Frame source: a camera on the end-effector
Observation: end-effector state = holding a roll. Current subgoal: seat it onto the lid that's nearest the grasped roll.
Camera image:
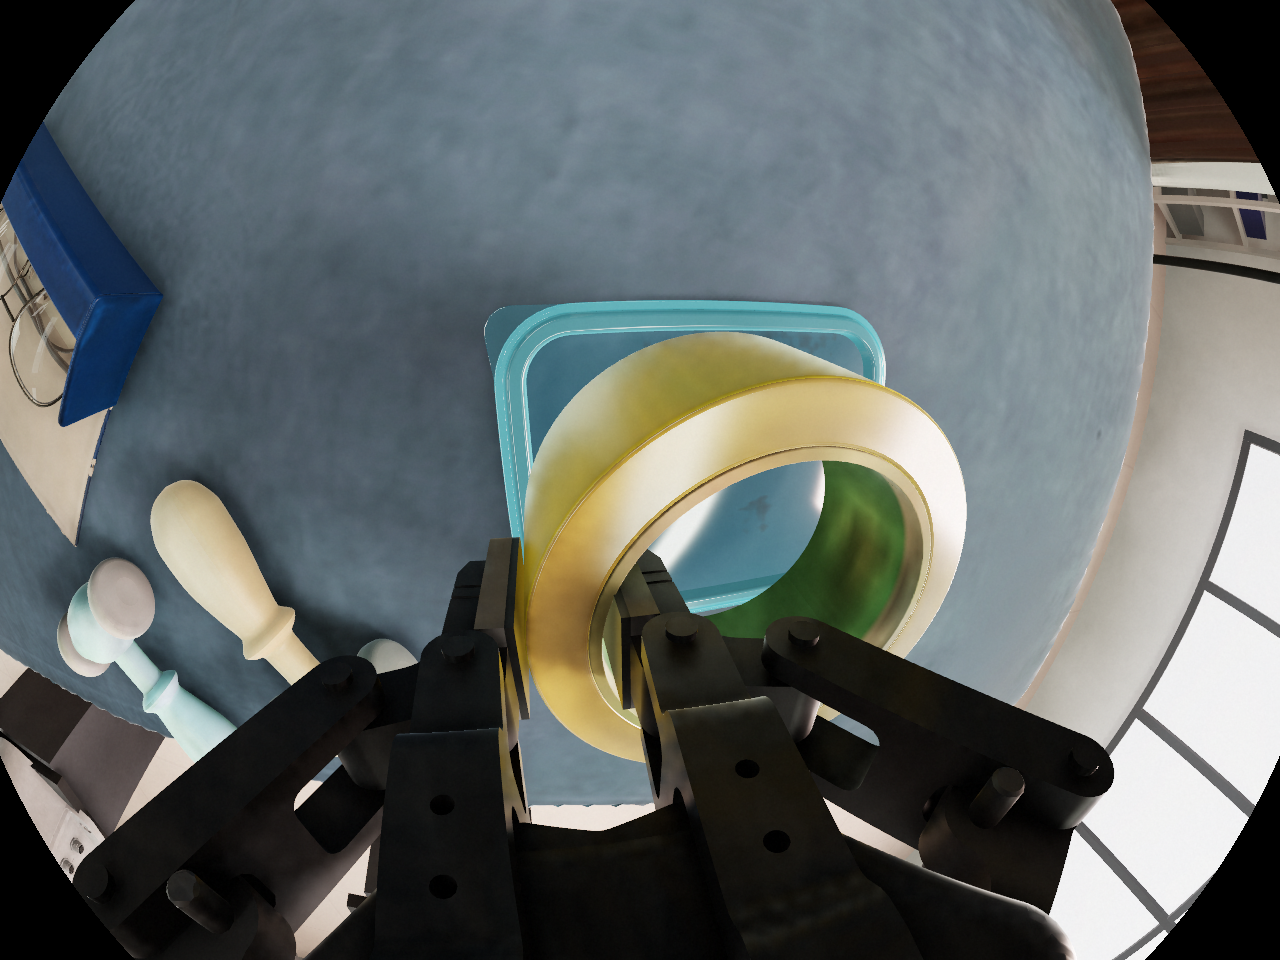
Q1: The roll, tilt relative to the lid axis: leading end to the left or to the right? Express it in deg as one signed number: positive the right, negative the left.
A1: +1
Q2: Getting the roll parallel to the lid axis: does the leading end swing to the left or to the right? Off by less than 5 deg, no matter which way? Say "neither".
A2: neither
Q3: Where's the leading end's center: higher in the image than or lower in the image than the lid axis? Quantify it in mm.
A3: 3.9 mm lower
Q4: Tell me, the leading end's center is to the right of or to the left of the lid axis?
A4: left
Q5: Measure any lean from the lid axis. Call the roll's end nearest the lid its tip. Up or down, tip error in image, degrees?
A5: Up 7°
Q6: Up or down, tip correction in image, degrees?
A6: Down 7°
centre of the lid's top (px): [721, 474]
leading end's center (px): [710, 517]
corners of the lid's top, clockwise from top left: [498, 318], [887, 318], [859, 577], [537, 635]
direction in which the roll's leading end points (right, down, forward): [-0.20, -0.43, 0.88]
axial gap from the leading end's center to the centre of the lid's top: 25.8 mm
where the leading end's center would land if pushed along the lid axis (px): [683, 487]
